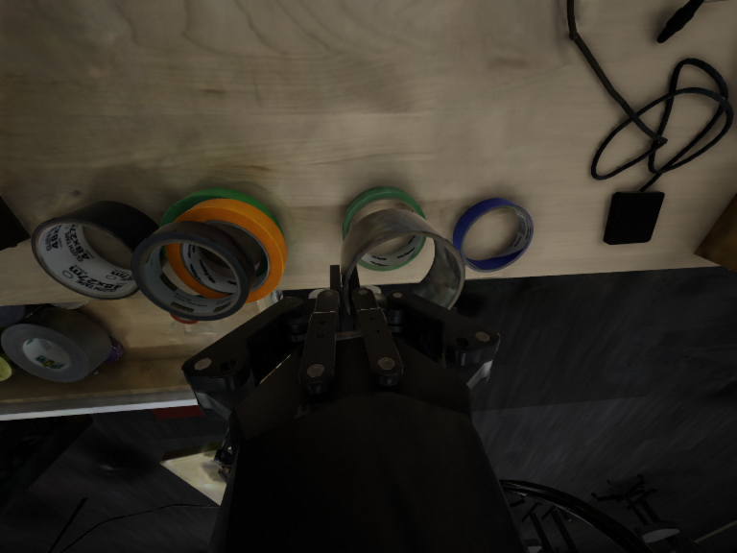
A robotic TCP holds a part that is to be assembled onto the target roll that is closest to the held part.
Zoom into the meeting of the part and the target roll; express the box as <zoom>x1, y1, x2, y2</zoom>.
<zoom>310, 140, 520, 350</zoom>
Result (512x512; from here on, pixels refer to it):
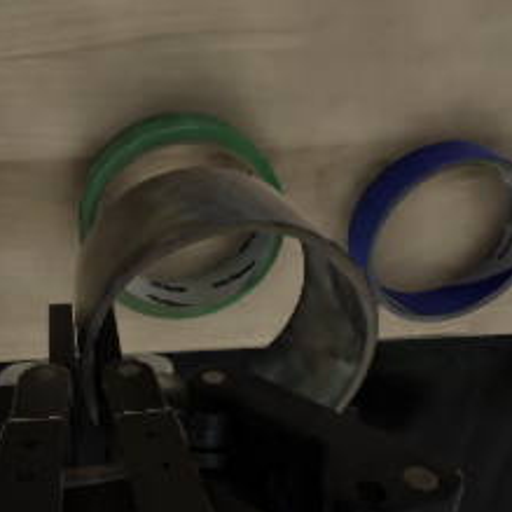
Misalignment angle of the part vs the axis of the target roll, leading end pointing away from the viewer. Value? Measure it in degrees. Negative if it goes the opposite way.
1
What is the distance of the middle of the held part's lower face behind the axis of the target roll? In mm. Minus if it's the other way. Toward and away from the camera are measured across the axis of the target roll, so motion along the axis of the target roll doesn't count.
-15.5
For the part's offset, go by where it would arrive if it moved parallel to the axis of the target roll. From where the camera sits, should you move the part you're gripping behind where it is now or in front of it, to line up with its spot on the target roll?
Behind
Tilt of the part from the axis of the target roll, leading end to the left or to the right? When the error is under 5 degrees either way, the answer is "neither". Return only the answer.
neither
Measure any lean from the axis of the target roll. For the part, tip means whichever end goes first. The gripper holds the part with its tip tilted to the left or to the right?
The tip is tilted to the left.
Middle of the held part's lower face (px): (192, 285)
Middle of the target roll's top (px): (183, 232)
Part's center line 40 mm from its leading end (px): (222, 347)
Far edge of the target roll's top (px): (210, 315)
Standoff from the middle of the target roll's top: 74.4 mm
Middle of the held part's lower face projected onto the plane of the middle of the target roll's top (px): (166, 202)
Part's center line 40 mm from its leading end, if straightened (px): (213, 353)
